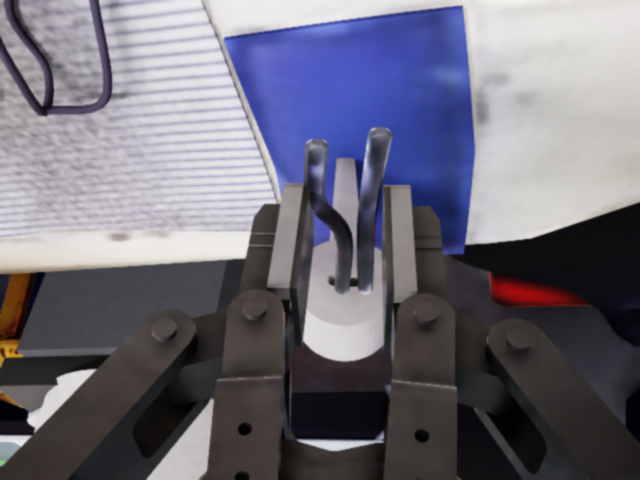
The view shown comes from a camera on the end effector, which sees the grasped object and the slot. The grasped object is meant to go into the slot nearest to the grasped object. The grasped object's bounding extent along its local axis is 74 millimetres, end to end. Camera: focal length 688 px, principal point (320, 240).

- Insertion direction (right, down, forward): [0.01, 0.59, 0.81]
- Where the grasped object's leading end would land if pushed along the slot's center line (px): (351, 320)
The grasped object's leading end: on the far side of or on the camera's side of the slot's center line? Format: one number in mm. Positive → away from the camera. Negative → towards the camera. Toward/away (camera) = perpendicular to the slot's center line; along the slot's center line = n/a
-16.2
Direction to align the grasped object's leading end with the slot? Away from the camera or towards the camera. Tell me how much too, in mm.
16.2 mm away
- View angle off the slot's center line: 33 degrees
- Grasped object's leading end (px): (353, 291)
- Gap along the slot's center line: 18.8 mm
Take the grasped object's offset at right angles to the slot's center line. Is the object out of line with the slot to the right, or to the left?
right
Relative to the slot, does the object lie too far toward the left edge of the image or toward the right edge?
It lies too far toward the right edge.
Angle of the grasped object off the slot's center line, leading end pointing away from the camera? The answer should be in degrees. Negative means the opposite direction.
+2
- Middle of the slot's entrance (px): (345, 280)
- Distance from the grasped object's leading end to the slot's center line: 16.4 mm
